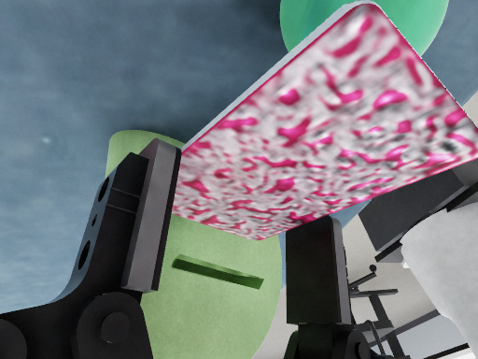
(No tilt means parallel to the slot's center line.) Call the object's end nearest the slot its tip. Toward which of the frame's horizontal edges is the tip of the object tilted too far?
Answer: Toward the bottom edge

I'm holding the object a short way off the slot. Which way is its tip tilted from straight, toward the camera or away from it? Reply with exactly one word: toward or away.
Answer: away

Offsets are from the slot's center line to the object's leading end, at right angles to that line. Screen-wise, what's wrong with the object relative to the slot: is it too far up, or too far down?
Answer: It's too far up on the screen.

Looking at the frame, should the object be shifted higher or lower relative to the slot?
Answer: Lower

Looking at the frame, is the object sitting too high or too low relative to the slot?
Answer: Too high

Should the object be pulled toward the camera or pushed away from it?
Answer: pushed

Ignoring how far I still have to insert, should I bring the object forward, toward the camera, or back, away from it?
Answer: I should bring it back.

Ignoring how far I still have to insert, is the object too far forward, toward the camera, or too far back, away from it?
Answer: It's too far forward.
